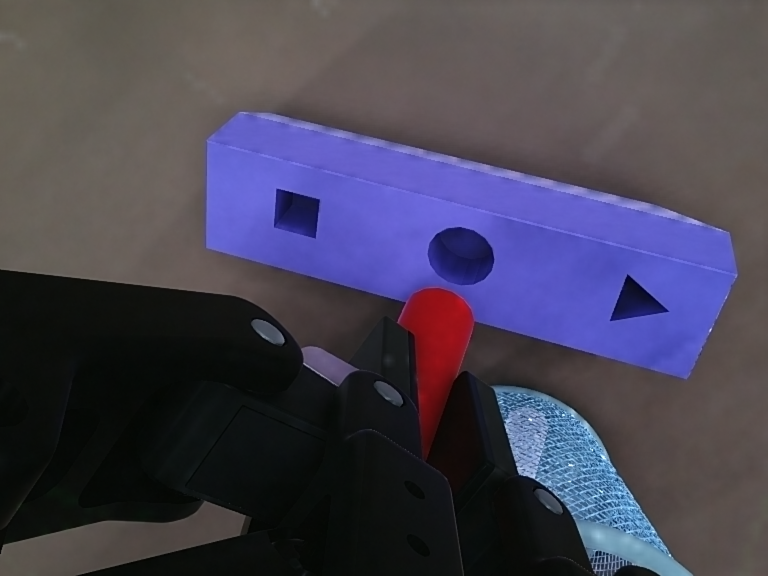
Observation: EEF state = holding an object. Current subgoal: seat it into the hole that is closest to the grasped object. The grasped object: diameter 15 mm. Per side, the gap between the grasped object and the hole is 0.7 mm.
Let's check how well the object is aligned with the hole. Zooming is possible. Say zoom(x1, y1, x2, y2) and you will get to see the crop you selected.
zoom(290, 180, 590, 480)
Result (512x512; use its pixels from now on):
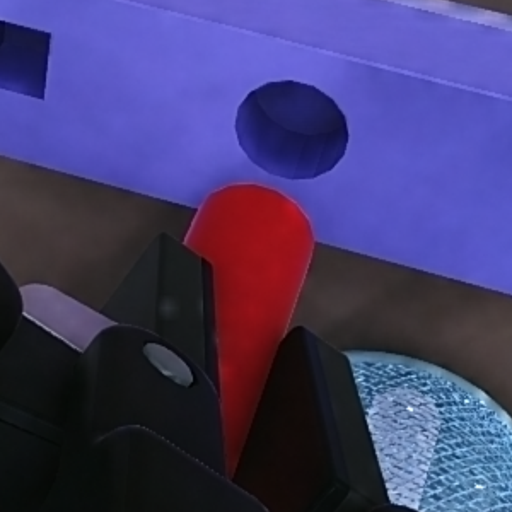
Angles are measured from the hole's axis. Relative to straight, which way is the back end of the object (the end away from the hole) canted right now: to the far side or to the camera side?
Far side
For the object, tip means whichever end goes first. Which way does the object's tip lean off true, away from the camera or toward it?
Toward
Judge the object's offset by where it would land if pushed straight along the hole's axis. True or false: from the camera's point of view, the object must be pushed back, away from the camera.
True
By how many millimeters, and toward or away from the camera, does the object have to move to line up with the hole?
4.1 mm away from the camera.
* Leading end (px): (257, 224)
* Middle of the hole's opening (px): (291, 131)
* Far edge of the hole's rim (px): (274, 176)
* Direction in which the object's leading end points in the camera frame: [0.31, -0.63, 0.71]
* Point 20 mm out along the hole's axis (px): (263, 206)
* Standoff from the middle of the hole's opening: 30.0 mm
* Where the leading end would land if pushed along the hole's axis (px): (300, 108)
